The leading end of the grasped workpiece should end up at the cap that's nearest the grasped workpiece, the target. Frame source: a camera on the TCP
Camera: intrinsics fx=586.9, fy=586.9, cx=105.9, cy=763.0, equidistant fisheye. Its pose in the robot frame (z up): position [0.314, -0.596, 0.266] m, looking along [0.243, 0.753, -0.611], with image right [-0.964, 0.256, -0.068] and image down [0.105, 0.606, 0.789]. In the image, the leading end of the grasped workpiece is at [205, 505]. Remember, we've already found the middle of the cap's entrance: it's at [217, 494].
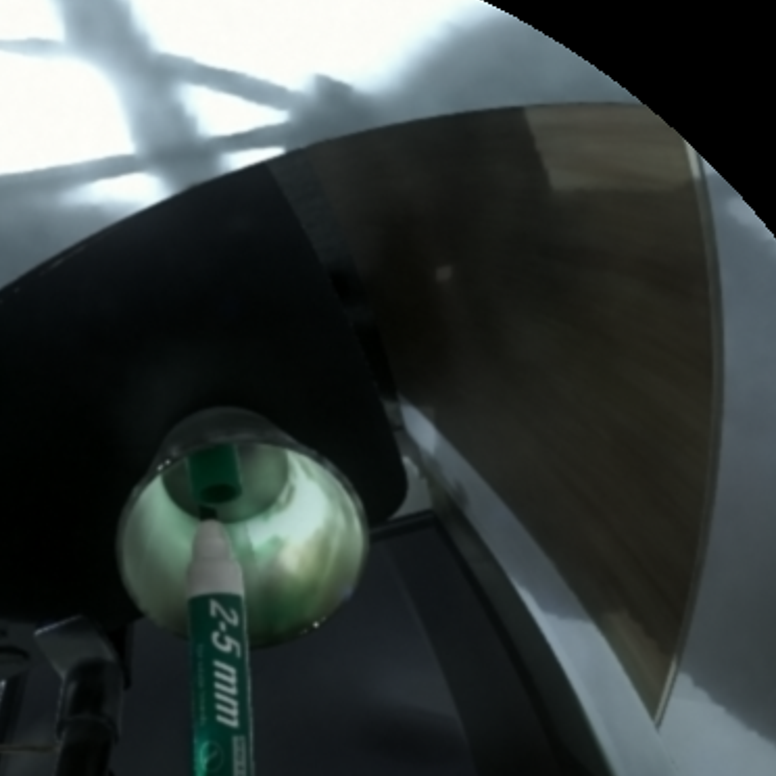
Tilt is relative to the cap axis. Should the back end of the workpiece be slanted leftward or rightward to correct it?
It should be slanted rightward.

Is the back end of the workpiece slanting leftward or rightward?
It slants leftward.

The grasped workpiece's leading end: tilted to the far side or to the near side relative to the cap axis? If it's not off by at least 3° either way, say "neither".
Near side

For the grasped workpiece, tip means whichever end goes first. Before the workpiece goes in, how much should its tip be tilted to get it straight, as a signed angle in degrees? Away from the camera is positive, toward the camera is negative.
+5°

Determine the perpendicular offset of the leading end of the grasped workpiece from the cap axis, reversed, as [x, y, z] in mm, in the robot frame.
[-4.3, 3.3, -2.2]

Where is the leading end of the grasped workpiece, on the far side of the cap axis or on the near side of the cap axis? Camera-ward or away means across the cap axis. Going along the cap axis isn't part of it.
Near side

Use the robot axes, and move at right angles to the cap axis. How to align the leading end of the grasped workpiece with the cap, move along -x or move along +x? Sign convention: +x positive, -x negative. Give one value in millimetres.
-4.3

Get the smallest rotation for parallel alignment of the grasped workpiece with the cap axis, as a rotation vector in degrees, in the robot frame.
[5, -4, 2]

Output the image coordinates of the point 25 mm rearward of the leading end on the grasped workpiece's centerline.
[212, 581]

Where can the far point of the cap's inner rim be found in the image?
[219, 503]

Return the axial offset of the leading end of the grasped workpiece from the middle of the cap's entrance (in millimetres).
5.6

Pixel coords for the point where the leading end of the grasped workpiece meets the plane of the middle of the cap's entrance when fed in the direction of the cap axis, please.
[203, 489]

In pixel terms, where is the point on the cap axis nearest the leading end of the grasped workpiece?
[220, 509]

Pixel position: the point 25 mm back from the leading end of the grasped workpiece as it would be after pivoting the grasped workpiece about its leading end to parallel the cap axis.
[217, 578]
